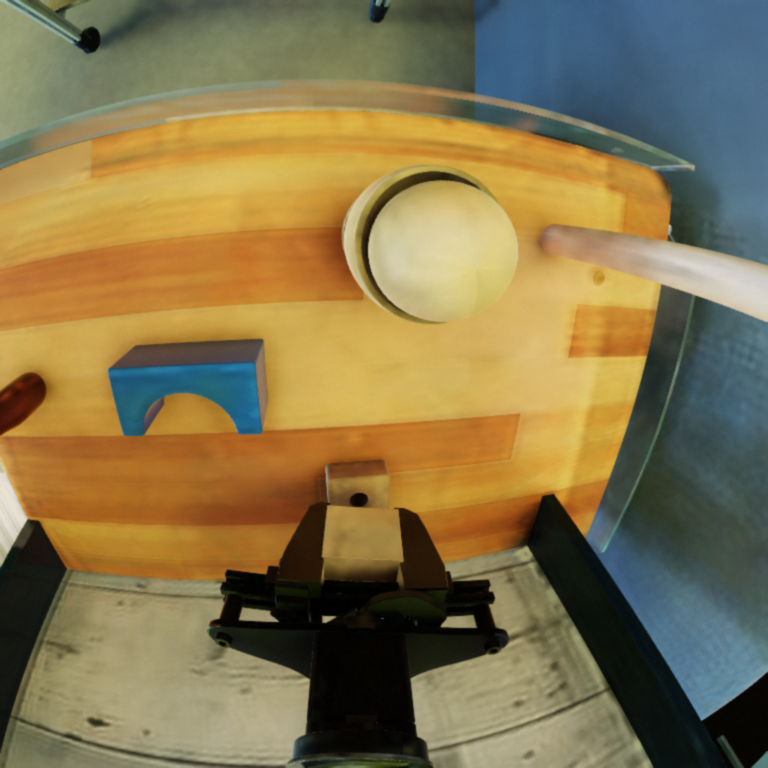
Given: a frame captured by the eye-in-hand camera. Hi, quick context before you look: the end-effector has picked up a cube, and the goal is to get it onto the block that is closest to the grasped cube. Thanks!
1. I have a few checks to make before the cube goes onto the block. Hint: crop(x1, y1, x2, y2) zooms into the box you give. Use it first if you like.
crop(260, 420, 470, 630)
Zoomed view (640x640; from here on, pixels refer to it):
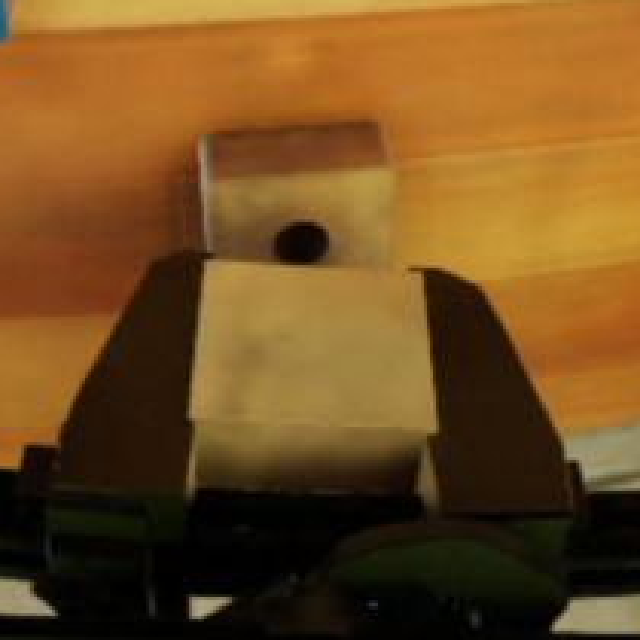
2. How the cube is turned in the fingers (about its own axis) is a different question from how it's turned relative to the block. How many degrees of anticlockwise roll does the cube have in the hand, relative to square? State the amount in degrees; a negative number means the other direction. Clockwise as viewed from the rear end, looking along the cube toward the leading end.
-1
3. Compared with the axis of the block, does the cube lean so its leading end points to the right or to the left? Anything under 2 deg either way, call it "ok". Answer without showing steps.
Right
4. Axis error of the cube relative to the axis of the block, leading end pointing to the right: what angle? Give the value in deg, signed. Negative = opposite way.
8
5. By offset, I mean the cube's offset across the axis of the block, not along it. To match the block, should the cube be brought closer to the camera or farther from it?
Farther
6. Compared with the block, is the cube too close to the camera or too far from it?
Too close
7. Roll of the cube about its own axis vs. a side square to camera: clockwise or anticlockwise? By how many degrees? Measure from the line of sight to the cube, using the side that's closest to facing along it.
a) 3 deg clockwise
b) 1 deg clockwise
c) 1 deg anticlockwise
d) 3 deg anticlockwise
a
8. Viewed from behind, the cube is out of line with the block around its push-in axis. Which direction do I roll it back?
Counterclockwise
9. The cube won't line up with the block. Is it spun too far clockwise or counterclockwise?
It's spun 4° too far clockwise.
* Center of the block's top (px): [303, 248]
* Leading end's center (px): [307, 338]
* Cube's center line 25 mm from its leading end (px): [306, 473]
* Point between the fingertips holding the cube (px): [306, 327]
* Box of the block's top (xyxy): [202, 167, 399, 321]
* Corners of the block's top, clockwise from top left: [202, 183], [399, 167], [394, 304], [213, 321]
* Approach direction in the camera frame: [-0.18, -0.40, 0.90]
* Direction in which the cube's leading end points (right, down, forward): [-0.04, -0.41, 0.91]
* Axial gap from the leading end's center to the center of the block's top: 23.2 mm
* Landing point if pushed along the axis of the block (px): [287, 236]
